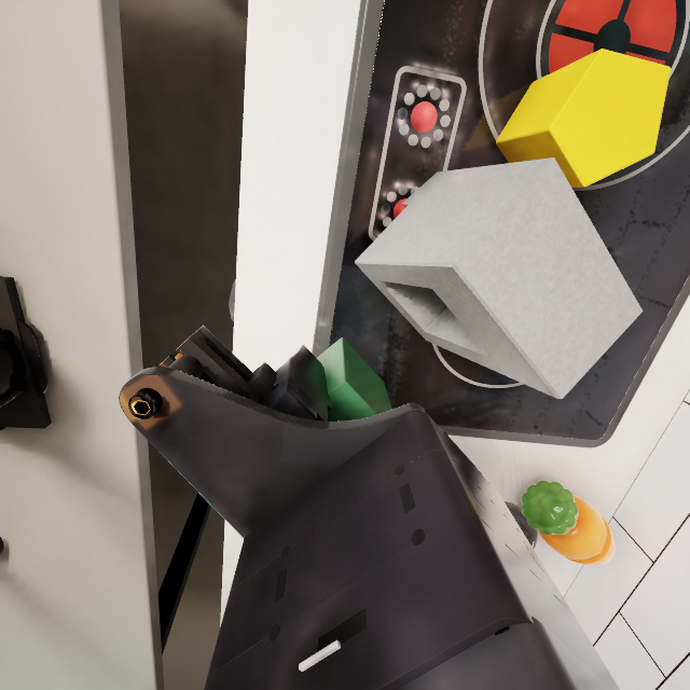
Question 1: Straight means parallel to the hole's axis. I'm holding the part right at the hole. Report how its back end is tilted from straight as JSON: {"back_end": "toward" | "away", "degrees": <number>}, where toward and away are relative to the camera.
{"back_end": "away", "degrees": 12}
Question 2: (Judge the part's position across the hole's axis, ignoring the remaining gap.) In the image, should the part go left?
Yes
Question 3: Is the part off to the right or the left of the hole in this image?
The right
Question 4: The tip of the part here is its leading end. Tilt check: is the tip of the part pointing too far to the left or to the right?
right
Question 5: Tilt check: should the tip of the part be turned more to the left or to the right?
left
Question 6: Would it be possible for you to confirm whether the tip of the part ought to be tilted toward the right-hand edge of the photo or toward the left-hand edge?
It ought to be tilted toward the left-hand edge.
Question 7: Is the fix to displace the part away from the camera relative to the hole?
Yes
